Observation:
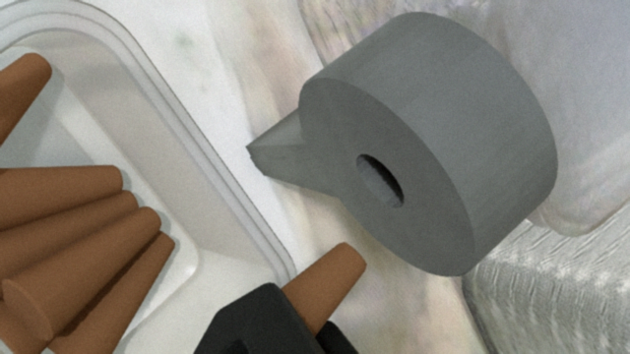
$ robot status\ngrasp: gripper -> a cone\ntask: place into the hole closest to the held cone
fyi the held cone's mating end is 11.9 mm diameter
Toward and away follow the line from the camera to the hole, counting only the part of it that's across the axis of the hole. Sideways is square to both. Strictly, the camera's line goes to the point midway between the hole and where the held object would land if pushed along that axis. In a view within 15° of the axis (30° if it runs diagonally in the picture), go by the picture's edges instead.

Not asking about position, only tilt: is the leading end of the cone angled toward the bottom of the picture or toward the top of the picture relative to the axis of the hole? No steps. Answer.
up
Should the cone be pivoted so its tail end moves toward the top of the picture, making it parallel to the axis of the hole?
yes
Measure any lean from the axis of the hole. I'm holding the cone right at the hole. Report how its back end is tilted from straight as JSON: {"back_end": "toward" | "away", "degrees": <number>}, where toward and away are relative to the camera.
{"back_end": "away", "degrees": 12}
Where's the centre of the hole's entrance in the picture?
[379, 181]
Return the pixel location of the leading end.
[356, 252]
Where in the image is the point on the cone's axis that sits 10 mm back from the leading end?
[322, 286]
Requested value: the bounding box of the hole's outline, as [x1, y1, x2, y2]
[356, 153, 404, 208]
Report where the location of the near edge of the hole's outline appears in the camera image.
[390, 171]
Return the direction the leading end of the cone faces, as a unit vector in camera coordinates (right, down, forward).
[0.71, -0.69, 0.16]
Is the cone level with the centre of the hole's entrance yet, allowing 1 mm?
no
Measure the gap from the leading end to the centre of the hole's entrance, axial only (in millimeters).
13.9
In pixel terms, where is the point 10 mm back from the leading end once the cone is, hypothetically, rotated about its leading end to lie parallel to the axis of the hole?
[321, 282]
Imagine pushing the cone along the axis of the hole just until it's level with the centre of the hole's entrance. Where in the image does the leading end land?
[402, 212]
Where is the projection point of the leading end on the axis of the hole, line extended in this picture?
[332, 220]
